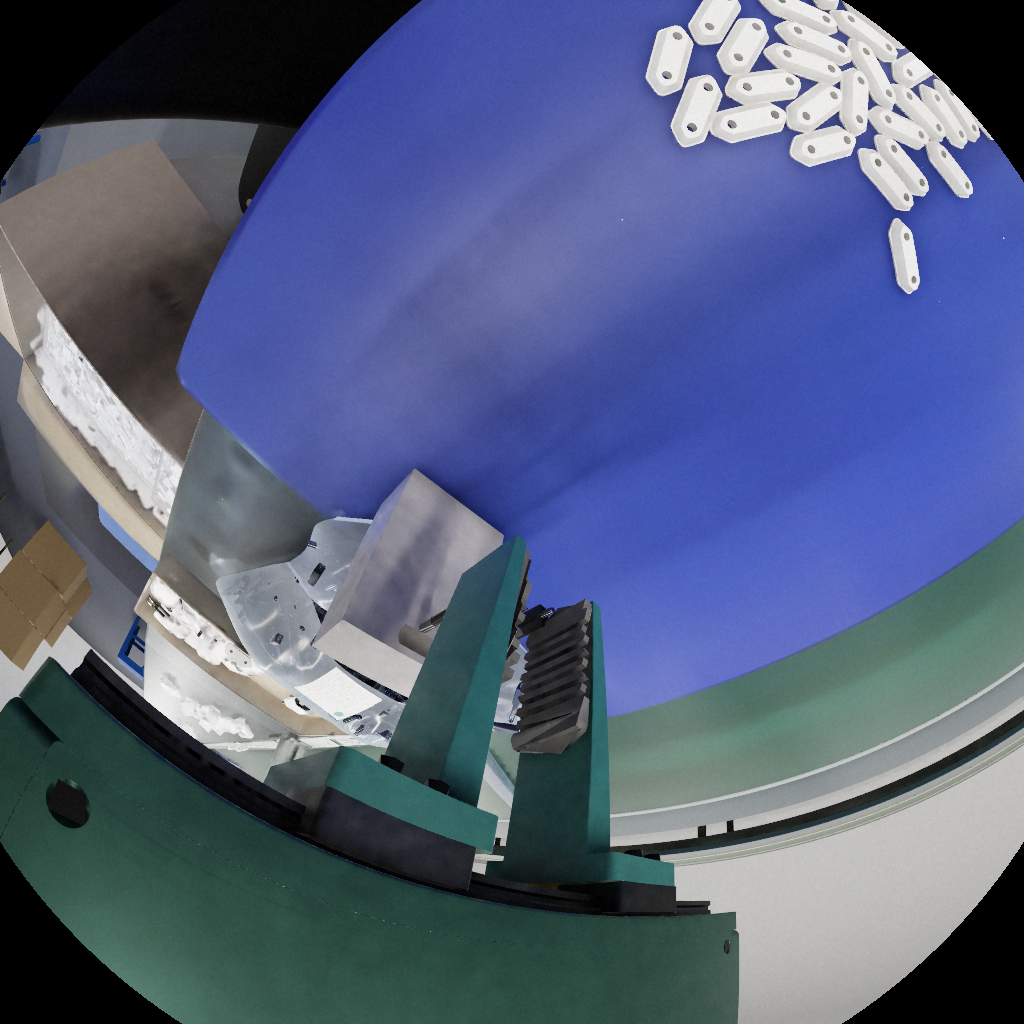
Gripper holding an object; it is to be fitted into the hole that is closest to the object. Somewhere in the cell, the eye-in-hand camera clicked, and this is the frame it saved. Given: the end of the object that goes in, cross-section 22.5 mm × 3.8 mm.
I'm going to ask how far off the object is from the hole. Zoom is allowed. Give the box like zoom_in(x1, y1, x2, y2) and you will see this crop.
zoom_in(320, 490, 570, 740)
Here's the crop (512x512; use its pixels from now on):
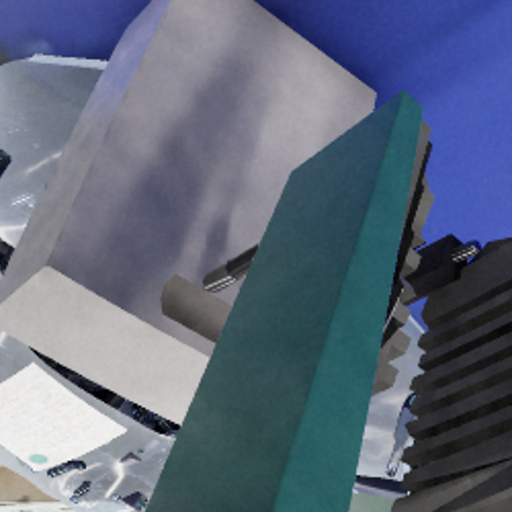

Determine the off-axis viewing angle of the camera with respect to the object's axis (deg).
40

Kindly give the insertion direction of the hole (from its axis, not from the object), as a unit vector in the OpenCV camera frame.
[-0.67, 0.51, 0.54]

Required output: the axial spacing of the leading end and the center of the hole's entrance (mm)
2.8

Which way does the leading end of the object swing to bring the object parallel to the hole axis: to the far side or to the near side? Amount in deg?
1 deg to the far side

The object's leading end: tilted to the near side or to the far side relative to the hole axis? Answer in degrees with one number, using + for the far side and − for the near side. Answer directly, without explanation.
-1

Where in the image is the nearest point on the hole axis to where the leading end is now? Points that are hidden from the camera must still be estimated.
(233, 320)

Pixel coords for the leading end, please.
(247, 313)

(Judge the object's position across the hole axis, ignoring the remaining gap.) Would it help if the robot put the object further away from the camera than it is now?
No

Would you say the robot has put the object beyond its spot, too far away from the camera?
Yes

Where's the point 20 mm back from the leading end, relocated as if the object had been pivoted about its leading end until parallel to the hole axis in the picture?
(313, 278)

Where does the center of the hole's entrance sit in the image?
(224, 325)

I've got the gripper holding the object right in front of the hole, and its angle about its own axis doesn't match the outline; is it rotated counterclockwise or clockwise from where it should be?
It's rotated 6° clockwise from where it should be.

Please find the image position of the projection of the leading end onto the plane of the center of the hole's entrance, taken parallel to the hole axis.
(239, 317)

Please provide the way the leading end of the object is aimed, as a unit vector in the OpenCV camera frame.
[-0.68, 0.51, 0.53]
